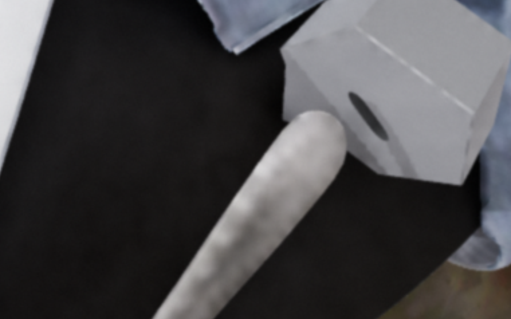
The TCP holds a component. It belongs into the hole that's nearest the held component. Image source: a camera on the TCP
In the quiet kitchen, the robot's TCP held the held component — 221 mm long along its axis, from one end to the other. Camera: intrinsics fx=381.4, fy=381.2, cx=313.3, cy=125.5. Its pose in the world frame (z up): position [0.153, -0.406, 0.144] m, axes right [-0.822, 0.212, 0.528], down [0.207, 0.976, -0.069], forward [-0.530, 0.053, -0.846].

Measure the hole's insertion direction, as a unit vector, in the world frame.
[-0.83, -0.56, 0.00]
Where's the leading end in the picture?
[336, 120]
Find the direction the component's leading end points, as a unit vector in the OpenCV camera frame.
[0.59, -0.75, 0.29]
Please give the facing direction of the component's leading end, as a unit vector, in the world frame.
[-0.80, -0.59, 0.12]
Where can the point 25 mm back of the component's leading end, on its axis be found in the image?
[280, 192]
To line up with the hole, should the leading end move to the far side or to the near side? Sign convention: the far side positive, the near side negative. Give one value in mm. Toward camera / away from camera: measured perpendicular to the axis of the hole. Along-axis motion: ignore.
9.9
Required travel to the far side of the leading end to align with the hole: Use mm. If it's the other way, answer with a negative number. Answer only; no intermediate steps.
9.9
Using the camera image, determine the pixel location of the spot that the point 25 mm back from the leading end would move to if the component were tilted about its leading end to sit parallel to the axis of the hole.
[282, 191]
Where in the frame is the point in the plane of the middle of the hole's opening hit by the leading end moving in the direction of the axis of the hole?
[359, 89]
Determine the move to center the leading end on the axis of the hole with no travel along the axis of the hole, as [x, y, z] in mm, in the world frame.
[-6.0, 8.9, -5.6]
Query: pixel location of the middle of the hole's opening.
[369, 117]
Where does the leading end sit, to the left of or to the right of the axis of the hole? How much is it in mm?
7.1 mm left
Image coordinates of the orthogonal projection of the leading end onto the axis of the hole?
[348, 146]
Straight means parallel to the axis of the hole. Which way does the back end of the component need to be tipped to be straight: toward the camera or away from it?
The back end needs to be tipped toward the camera.
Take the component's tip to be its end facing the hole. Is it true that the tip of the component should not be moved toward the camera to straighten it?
Yes
